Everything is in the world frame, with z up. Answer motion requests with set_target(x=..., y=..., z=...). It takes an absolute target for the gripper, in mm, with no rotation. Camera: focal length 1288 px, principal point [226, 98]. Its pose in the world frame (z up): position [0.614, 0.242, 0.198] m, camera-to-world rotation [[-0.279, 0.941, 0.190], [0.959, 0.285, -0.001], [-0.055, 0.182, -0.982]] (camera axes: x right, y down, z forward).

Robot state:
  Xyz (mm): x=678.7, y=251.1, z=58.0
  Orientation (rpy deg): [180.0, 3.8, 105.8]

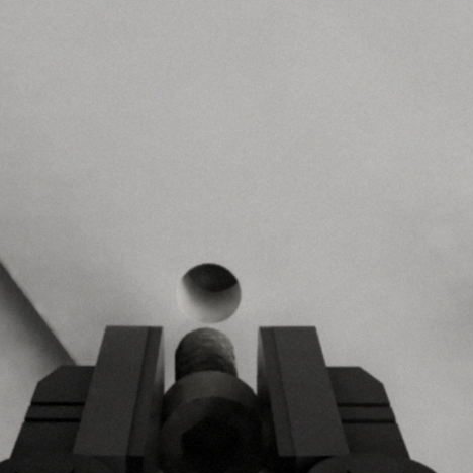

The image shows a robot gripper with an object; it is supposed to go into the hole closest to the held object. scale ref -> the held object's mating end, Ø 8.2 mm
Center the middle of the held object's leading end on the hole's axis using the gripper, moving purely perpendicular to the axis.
set_target(x=674.4, y=249.5, z=58.0)
